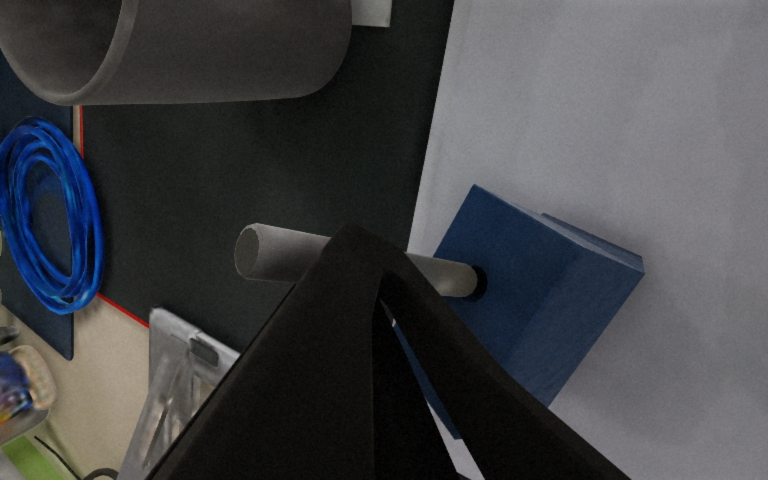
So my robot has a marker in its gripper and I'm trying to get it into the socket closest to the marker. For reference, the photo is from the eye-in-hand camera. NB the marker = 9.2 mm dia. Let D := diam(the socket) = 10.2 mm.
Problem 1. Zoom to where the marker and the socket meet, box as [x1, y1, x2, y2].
[370, 230, 500, 360]
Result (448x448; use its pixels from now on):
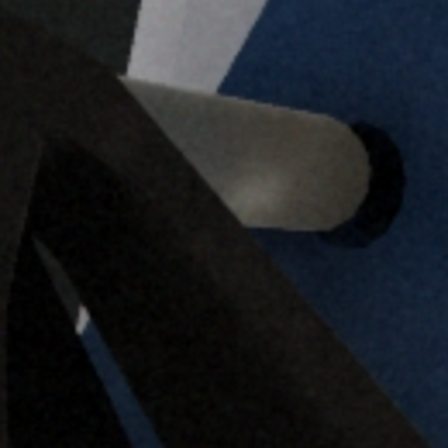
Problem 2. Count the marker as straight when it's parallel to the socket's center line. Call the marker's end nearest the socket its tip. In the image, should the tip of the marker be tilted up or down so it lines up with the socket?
down
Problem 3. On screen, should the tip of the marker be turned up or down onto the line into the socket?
down
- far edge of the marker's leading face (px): (276, 163)
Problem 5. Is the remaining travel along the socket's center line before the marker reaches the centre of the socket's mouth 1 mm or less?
yes
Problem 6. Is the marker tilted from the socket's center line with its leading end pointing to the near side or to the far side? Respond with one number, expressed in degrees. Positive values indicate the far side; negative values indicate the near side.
9.2
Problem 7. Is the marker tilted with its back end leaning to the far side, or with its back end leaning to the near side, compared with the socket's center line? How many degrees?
near side, 9.2 degrees
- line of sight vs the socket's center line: 39.7 degrees
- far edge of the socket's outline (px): (303, 173)
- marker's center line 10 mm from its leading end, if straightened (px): (237, 153)
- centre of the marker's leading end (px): (323, 173)
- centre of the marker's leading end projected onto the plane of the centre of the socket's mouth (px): (330, 175)
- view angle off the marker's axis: 31.8 degrees
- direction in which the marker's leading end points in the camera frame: [0.67, 0.14, 0.73]
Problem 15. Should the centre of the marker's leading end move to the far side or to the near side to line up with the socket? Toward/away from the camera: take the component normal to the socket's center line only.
near side
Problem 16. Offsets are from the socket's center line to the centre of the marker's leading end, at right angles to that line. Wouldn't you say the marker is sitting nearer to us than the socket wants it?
No
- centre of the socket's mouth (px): (352, 185)
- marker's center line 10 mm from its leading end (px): (252, 164)
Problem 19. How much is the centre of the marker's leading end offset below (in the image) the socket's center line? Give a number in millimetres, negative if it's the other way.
-0.3
